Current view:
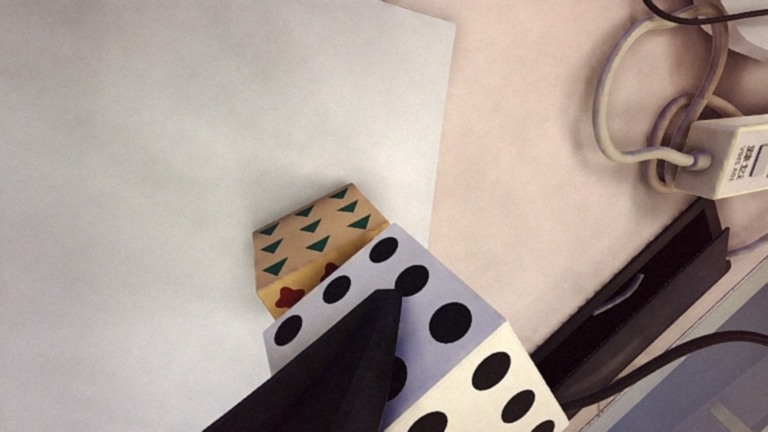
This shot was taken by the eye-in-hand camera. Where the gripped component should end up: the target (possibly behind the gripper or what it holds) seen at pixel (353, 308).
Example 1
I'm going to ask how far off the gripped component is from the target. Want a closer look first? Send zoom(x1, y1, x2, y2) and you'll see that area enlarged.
zoom(140, 32, 540, 432)
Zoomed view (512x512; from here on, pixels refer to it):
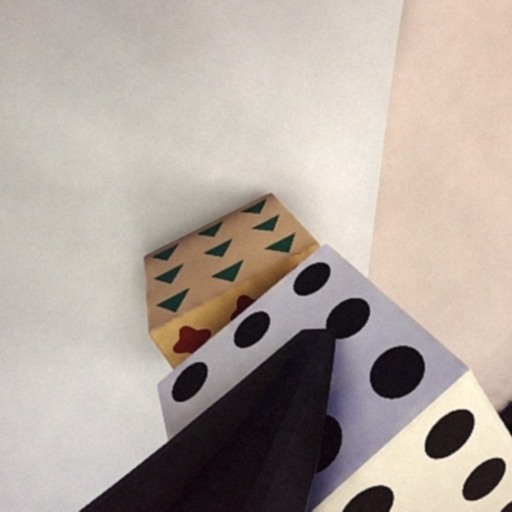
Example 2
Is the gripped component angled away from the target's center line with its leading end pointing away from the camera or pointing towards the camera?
towards
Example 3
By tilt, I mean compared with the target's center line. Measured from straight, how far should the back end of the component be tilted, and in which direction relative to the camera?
2°, toward the camera
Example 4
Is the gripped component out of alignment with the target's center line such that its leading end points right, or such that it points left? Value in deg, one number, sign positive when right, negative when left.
-4
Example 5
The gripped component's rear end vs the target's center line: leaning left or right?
right
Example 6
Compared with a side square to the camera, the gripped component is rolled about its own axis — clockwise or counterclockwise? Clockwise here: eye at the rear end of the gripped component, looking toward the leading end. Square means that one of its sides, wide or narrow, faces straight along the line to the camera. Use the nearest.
counterclockwise
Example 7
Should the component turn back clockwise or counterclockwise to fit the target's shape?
clockwise
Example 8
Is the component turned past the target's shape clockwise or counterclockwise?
counterclockwise
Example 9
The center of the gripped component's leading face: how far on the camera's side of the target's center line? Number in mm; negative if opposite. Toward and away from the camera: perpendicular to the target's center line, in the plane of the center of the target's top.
4
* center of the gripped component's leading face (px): (298, 368)
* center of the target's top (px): (273, 354)
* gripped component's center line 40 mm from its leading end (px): (365, 475)
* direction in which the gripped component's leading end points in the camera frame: [-0.40, -0.36, 0.84]
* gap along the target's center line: 17 mm
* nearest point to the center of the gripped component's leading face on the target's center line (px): (287, 386)
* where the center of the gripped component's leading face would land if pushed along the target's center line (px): (282, 337)
